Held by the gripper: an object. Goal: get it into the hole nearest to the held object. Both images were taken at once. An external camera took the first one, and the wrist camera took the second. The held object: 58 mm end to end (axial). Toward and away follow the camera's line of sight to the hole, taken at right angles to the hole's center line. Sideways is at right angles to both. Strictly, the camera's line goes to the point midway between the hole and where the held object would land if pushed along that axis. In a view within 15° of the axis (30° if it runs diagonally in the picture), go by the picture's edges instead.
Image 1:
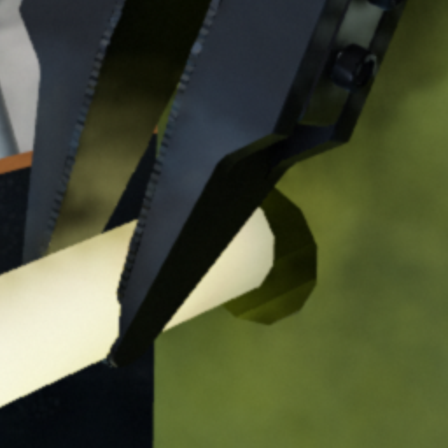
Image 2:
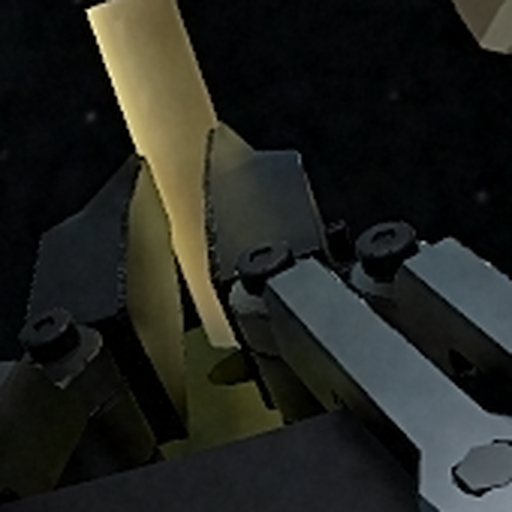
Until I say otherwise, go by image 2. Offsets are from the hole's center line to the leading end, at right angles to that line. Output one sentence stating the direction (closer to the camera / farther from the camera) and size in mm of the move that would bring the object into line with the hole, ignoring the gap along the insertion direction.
Move it 3.3 mm farther from the camera.
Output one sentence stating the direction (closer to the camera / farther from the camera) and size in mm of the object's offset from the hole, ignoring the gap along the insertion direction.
The object is 3.3 mm closer to the camera.
